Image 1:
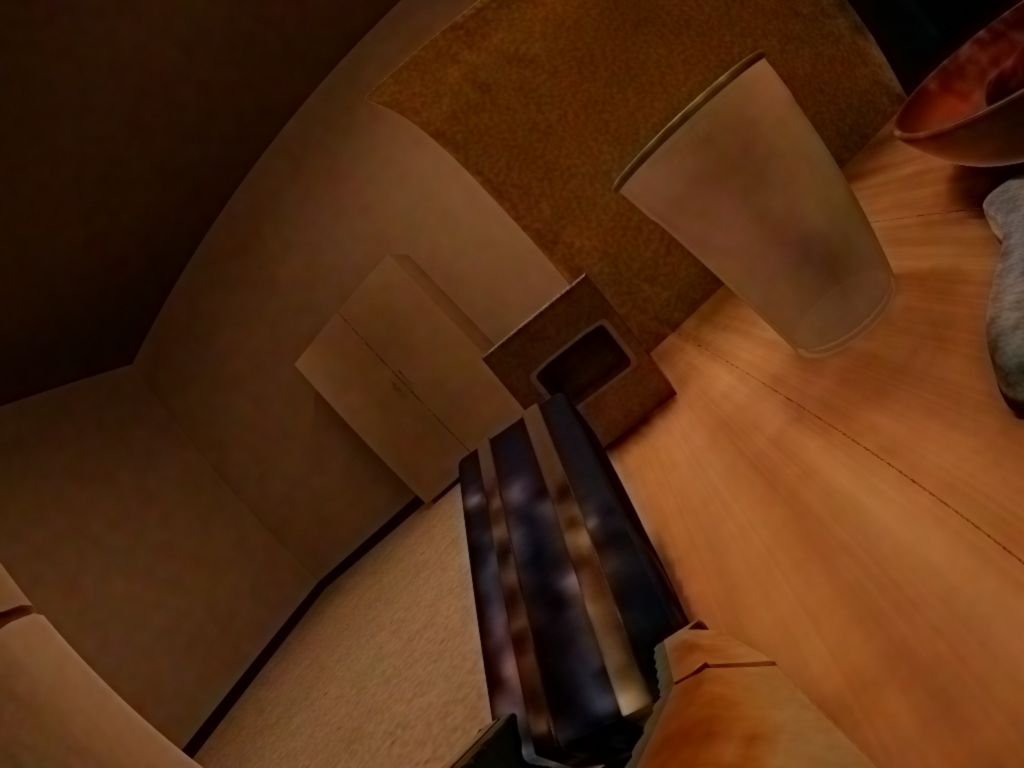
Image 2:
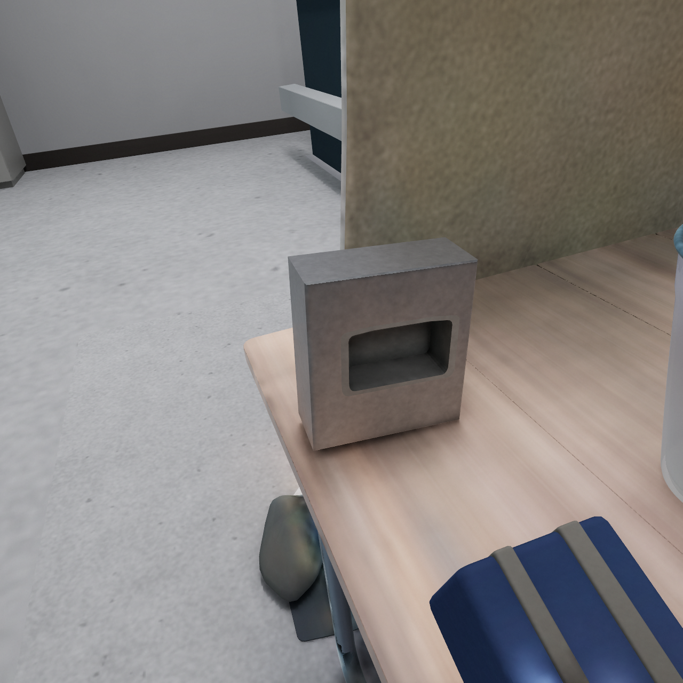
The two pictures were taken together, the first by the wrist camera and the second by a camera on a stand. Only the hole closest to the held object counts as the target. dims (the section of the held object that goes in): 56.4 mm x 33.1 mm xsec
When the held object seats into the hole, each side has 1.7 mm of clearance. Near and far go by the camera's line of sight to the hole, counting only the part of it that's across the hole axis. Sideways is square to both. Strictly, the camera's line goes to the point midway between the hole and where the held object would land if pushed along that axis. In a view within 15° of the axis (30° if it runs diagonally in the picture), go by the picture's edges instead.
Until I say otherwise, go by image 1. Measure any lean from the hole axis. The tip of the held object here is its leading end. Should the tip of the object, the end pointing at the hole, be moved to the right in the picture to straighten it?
Yes
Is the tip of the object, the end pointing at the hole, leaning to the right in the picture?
No
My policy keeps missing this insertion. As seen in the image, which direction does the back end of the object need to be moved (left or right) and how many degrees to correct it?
Left, 18 degrees
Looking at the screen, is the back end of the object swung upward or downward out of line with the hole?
downward
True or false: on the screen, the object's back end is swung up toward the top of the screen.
False
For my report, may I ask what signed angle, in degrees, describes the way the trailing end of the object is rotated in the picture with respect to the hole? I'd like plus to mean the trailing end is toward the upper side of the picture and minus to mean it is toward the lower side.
-13°
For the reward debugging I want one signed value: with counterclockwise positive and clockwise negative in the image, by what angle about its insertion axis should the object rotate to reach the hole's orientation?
5°
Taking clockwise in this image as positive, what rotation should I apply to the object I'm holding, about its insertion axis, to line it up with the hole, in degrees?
-5°
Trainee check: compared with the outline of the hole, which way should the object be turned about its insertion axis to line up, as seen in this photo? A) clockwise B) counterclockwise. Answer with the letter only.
B
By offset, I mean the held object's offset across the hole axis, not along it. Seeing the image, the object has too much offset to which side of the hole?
The left
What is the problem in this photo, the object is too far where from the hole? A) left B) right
A
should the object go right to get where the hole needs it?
yes
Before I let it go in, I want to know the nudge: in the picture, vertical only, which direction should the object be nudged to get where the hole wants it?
Up
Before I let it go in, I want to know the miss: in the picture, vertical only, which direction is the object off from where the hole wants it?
Down
